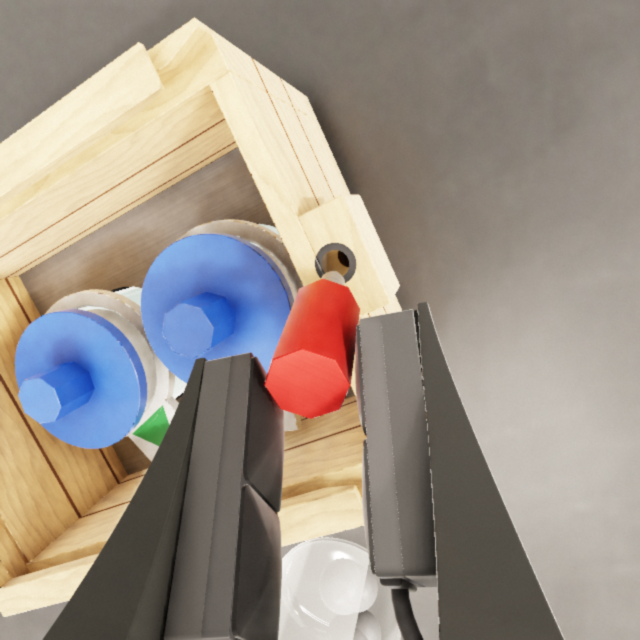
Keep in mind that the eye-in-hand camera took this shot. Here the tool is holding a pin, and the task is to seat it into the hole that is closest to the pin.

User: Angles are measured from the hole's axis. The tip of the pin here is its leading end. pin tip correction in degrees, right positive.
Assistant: 6
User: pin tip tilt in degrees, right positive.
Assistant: -6
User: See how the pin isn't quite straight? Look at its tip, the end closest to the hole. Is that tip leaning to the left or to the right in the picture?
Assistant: Left
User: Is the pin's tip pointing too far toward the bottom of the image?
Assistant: No
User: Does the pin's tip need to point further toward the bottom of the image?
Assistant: Yes
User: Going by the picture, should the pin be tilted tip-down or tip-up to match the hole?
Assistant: tip-down
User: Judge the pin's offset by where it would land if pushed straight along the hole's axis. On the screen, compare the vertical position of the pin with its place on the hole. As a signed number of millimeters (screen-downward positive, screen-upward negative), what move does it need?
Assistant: -2.6 mm
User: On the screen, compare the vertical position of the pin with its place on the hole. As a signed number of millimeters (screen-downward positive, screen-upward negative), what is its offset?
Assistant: +2.6 mm
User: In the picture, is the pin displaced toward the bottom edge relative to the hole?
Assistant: Yes
